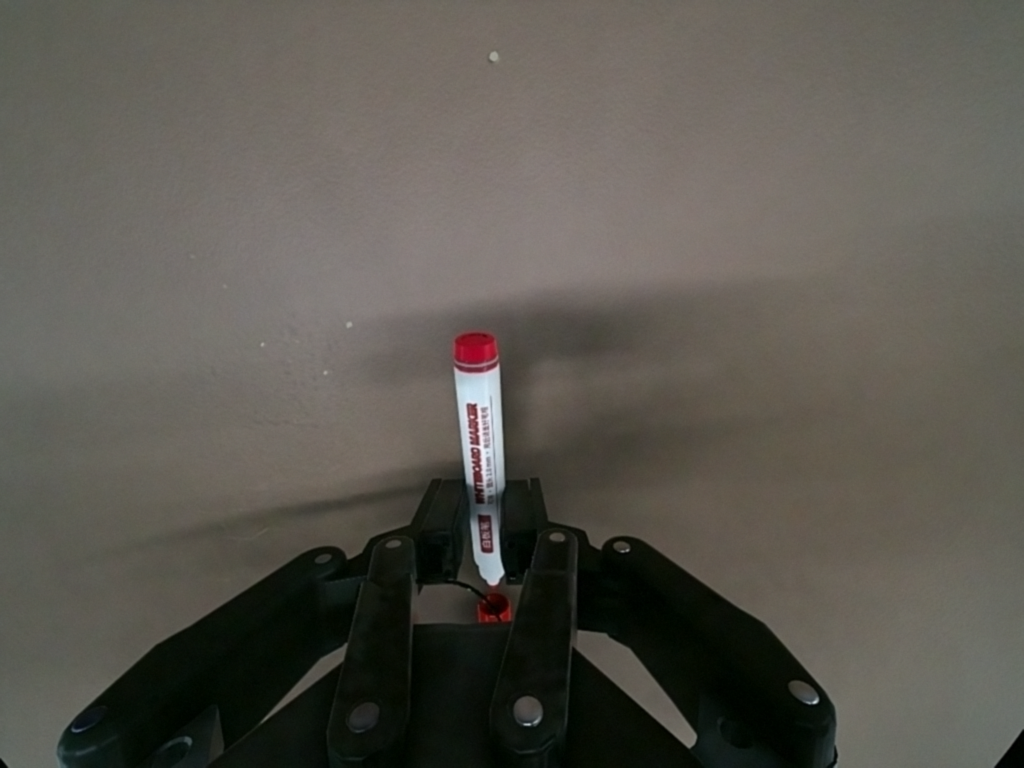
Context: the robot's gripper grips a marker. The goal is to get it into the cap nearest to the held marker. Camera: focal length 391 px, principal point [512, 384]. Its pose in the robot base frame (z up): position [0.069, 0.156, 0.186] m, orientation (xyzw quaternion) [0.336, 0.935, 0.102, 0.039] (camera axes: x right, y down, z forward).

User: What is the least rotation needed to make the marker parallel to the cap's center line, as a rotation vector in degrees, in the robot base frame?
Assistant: [12, -9, 0]
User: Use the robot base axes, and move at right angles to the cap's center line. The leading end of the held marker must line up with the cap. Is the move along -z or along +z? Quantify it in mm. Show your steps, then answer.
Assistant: Move right ≈ -0.1 mm, along [-0.78, 0.62, -0.08]
Move farther from the camera ≈ 1.5 mm, along [0.06, -0.05, -1.00]
z: -0.1 × -0.08 + 1.5 × -1.0 = -1.5 mm
=> 1.5 mm -z
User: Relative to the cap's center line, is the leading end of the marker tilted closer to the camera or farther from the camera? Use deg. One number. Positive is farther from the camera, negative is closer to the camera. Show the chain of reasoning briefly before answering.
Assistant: Leading end at [493, 586]
50 mm back along its center line: [488, 517]
If it were straight, that would be at [490, 499]
The difference has a component of 14.4 px closer to the camera
At about 1.1 px/mm, that's 14.4 / 1.1 = 13.1 mm
Its rear end leans asin(13.1 / 50) = 15° that way, so its leading end points farther from the camera
=> 15
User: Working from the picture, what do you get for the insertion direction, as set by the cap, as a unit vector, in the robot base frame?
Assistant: [0.62, 0.78, 0.00]
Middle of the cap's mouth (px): [494, 604]
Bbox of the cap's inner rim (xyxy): [481, 594, 506, 614]
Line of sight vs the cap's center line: 48 degrees
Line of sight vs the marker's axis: 35 degrees
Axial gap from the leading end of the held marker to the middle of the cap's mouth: 11.8 mm
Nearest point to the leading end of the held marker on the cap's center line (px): [493, 584]
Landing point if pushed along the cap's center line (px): [494, 606]
